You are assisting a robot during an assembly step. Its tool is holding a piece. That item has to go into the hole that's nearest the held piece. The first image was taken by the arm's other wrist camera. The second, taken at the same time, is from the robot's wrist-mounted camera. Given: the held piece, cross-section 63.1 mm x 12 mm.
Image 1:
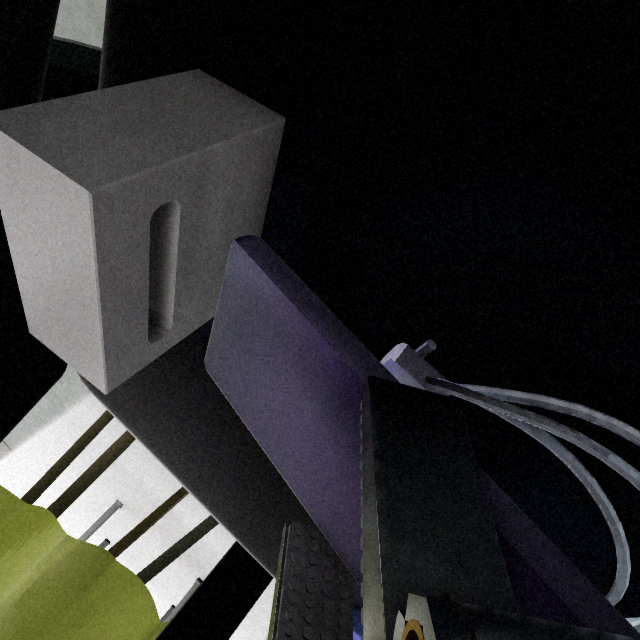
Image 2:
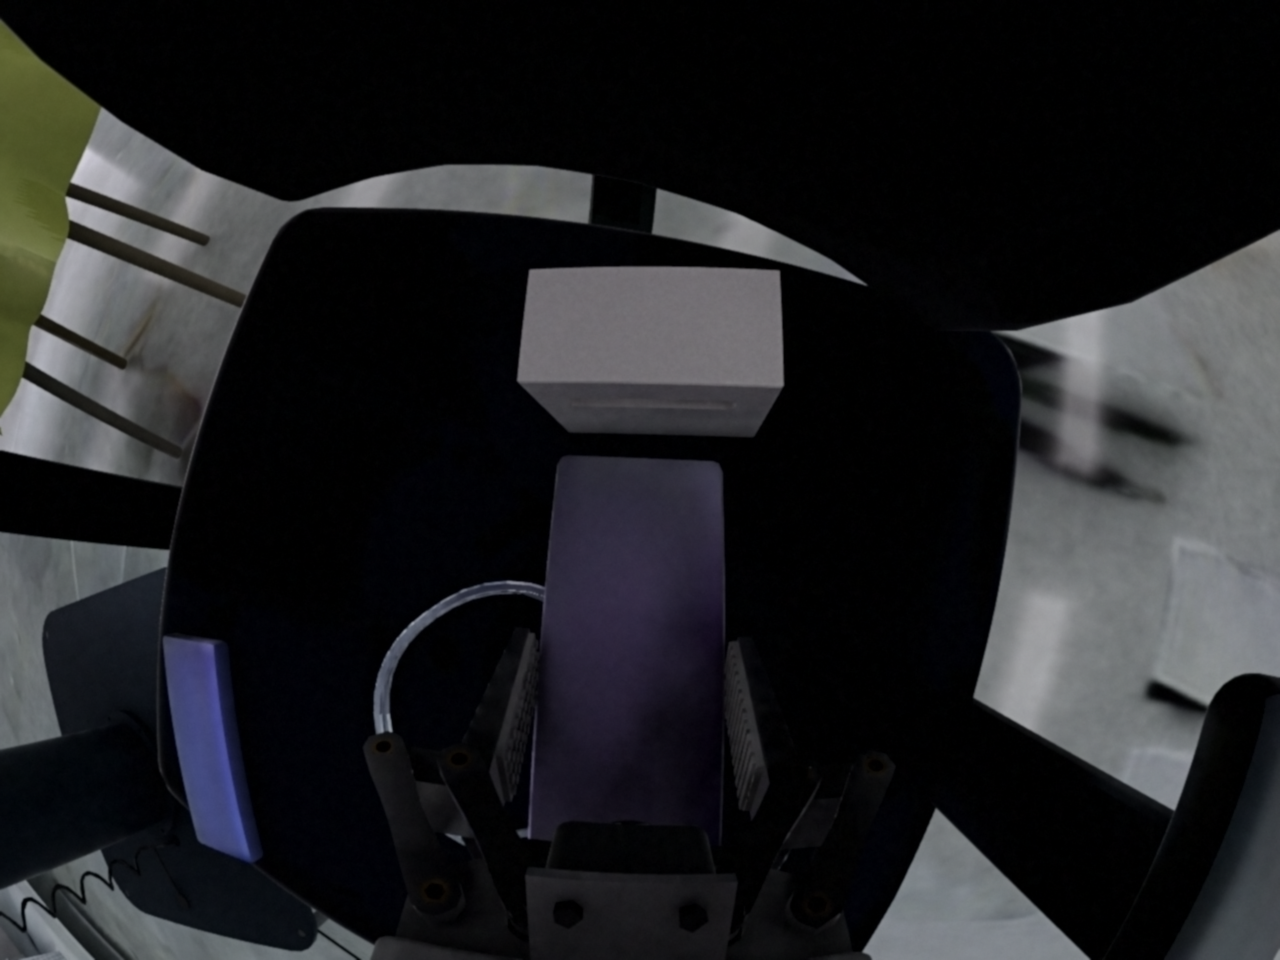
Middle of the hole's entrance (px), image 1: (162, 279)
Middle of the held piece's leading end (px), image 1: (226, 303)
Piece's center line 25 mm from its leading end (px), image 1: (264, 350)
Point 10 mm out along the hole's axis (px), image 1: (184, 294)
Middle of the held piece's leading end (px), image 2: (640, 461)
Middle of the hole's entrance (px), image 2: (650, 403)
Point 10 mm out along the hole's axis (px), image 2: (649, 429)
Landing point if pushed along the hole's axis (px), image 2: (642, 410)
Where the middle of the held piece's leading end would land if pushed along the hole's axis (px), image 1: (184, 274)
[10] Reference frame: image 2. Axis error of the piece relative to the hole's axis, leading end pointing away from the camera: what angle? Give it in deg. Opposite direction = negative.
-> +19
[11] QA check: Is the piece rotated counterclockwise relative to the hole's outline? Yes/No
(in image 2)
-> No
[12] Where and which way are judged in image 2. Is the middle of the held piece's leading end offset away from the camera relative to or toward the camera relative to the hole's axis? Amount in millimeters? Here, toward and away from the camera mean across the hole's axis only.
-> 11.1 mm away
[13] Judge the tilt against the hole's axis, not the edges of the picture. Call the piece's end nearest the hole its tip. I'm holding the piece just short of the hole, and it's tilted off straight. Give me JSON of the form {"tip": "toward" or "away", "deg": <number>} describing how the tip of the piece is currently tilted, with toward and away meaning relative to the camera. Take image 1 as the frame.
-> {"tip": "away", "deg": 13}
